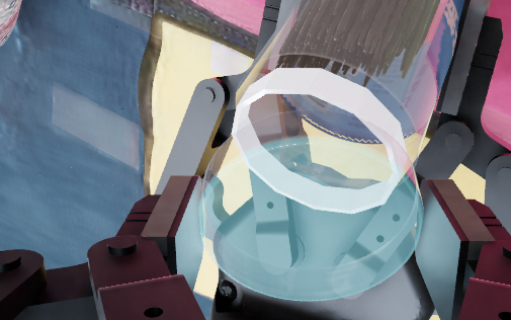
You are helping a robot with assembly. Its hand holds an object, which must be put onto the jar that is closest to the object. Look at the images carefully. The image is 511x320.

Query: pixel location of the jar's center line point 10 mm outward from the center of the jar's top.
x=298, y=183
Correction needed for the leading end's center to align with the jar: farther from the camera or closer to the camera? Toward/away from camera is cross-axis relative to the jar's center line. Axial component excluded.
farther
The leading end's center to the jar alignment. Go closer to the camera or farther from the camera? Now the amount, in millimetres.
2 mm farther
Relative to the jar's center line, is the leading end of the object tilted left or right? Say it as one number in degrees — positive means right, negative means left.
-17.3
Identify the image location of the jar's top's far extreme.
x=291, y=200
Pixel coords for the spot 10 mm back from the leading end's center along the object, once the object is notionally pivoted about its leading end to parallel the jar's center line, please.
x=295, y=227
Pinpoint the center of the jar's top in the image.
x=311, y=156
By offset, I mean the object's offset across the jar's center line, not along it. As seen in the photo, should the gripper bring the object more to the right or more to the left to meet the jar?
It should bring it more to the left.
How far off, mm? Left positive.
-4 mm
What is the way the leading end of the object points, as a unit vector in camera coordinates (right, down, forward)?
[0.01, -0.65, 0.76]
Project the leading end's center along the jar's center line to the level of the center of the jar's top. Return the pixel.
x=328, y=158
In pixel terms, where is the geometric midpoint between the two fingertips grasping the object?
x=310, y=219
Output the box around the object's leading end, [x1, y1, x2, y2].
[202, 108, 417, 269]
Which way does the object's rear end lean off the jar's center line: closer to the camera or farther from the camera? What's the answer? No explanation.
closer
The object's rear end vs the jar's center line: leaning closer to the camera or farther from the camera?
closer
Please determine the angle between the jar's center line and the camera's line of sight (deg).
52.2
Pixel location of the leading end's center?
x=309, y=197
